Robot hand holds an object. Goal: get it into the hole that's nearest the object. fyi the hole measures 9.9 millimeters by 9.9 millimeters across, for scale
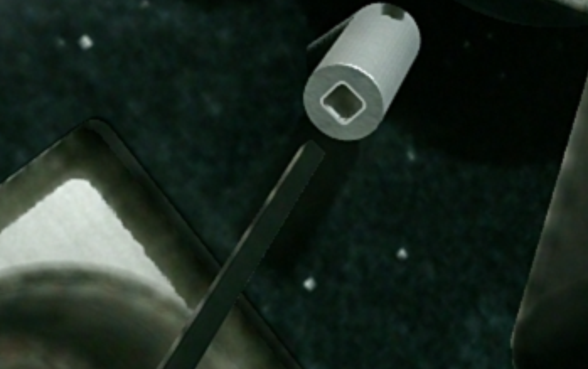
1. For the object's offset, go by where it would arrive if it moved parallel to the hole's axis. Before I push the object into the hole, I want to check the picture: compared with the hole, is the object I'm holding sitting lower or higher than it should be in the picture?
higher
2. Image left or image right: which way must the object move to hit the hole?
Image left
